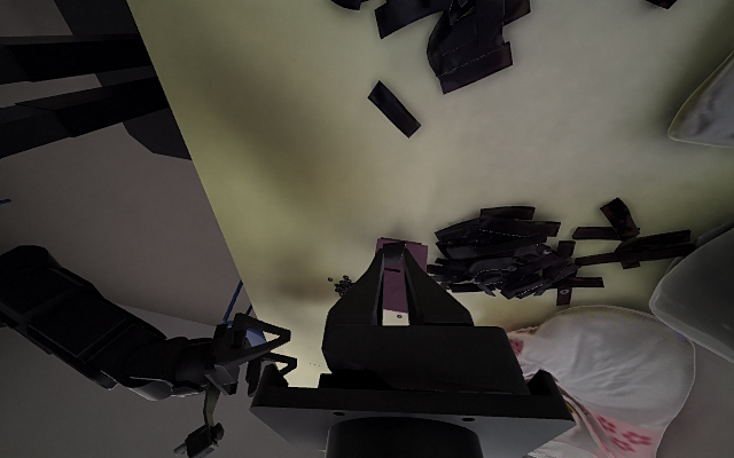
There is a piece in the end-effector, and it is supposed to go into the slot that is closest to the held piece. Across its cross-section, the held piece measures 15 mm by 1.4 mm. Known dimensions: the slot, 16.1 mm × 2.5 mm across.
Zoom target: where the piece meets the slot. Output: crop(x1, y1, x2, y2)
crop(330, 180, 450, 300)
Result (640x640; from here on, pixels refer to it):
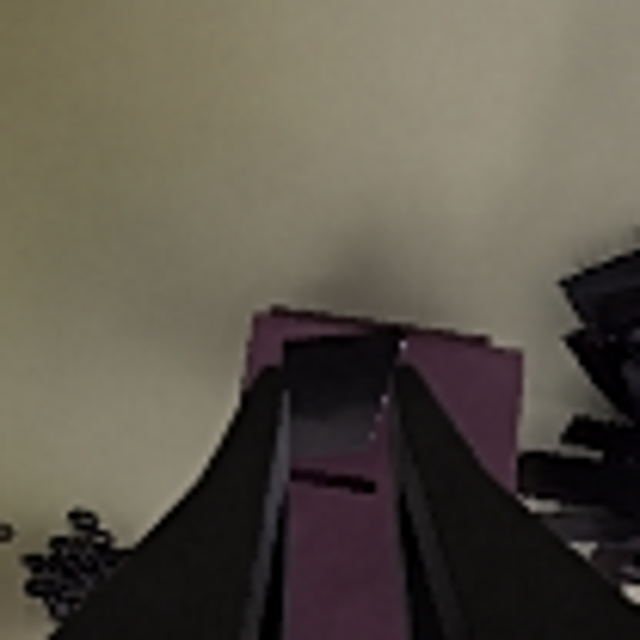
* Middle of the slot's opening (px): (330, 480)
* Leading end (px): (321, 452)
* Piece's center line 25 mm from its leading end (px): (329, 411)
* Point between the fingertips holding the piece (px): (337, 397)
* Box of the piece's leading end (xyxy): [275, 443, 368, 460]
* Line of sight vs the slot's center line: 12 degrees
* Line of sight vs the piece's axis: 14 degrees
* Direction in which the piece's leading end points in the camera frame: [0.05, 0.38, 0.92]
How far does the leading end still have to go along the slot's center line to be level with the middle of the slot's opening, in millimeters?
Unclear from nearly end-on: roughly 0 to 23 mm. A side view would help.
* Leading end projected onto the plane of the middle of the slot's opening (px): (318, 467)
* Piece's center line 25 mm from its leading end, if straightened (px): (328, 414)
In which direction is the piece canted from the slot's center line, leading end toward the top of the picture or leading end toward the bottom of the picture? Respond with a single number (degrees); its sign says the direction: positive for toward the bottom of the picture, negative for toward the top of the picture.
+1
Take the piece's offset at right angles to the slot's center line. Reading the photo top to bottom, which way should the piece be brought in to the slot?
Toward the bottom
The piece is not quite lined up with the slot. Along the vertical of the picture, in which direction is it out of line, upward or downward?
Upward
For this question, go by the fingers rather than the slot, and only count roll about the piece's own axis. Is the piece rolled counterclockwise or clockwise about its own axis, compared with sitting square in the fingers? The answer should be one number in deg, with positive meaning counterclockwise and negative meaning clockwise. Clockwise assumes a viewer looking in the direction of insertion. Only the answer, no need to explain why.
+5
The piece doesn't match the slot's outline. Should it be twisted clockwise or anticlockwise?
clockwise
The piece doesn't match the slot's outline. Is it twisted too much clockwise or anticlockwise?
anticlockwise
